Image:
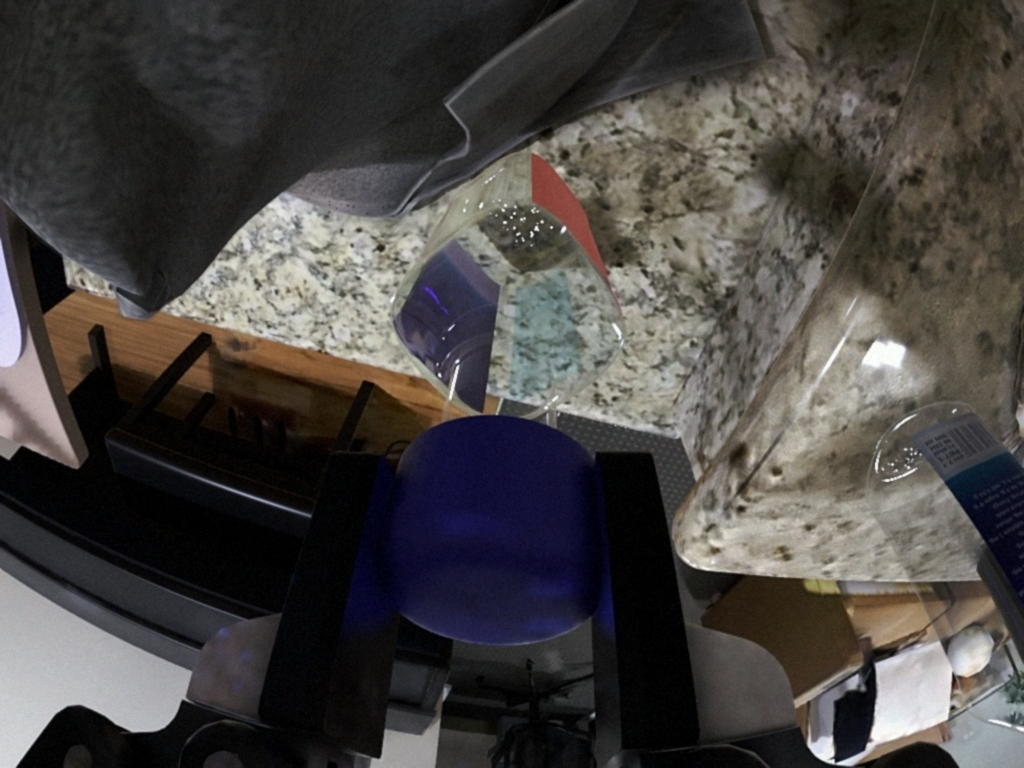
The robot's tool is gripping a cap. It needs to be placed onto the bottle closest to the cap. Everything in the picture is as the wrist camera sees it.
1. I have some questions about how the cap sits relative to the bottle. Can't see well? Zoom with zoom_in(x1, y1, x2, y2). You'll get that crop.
zoom_in(160, 138, 790, 768)
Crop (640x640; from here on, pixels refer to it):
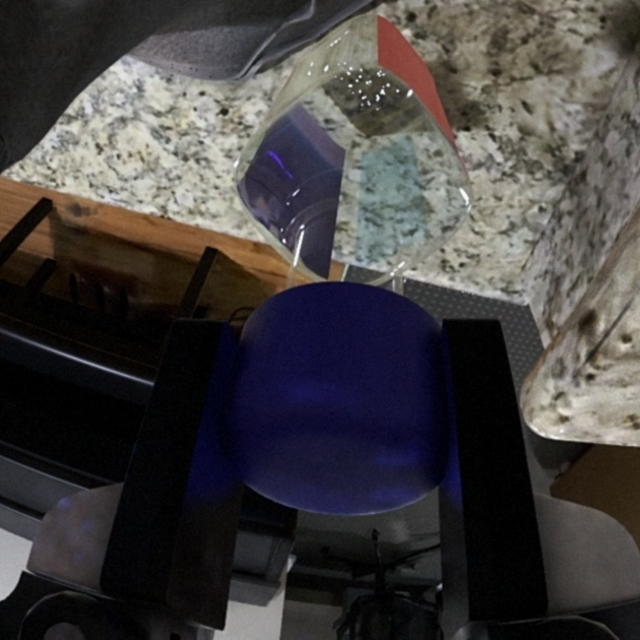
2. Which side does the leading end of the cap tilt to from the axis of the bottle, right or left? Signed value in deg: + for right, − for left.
2
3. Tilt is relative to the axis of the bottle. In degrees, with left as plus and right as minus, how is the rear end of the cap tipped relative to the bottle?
+2°
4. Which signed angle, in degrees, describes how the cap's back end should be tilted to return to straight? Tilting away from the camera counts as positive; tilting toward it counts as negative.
-2°
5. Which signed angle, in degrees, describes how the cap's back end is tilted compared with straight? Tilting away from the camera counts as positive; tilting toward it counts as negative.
+2°
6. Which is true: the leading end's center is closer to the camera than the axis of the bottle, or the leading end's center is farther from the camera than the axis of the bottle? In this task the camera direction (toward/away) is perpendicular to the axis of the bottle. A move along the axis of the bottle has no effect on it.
Closer
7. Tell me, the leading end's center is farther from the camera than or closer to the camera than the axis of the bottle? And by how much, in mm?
Closer, 14.3 mm
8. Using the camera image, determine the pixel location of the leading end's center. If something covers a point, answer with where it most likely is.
x=344, y=359
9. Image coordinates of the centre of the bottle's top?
x=344, y=295
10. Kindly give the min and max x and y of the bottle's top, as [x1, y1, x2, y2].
[285, 246, 403, 336]
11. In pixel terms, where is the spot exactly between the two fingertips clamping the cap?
x=339, y=361
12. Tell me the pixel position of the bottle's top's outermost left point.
x=284, y=290
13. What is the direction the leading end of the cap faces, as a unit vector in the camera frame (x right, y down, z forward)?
[0.06, -0.60, 0.80]
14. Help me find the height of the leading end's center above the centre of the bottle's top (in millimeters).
31.7 mm
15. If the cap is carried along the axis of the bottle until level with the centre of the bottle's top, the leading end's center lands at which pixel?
x=352, y=240
